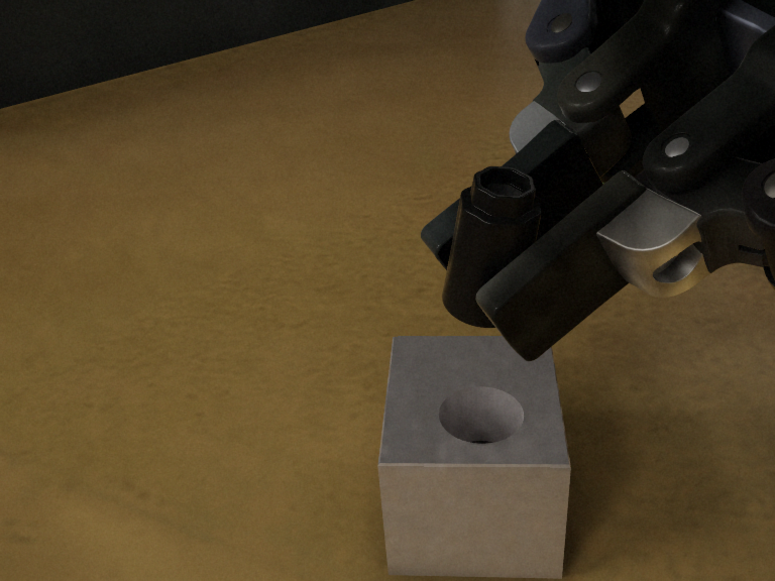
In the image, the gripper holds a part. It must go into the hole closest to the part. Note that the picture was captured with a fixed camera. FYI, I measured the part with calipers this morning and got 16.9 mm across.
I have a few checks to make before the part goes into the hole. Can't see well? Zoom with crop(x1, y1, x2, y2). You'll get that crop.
crop(260, 60, 710, 510)
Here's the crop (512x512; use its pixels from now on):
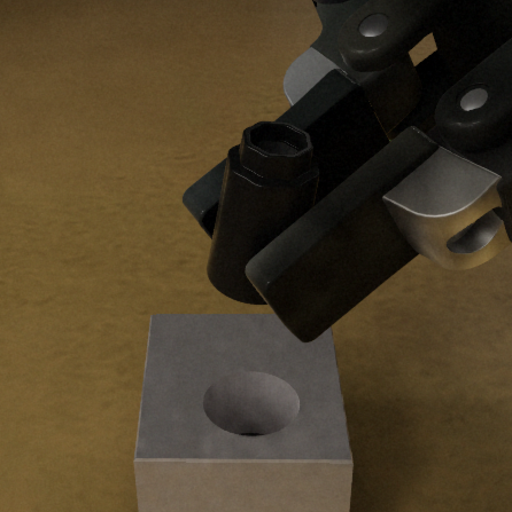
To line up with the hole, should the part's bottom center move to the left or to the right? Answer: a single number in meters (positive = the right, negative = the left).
0.000
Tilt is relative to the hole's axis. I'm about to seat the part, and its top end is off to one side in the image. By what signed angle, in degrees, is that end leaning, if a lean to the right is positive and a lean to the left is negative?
8.2°
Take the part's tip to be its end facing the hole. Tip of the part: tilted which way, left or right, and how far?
8.2° to the left
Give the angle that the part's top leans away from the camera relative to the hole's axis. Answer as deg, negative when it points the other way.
-6.0
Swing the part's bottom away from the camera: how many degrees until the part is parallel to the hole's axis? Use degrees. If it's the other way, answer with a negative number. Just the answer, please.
-6.0
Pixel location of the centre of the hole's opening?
(251, 402)
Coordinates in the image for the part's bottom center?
(252, 274)
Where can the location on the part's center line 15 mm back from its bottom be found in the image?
(265, 208)
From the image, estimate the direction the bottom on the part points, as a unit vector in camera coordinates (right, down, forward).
[-0.07, 0.77, 0.64]
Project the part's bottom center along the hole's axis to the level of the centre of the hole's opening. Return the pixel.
(252, 403)
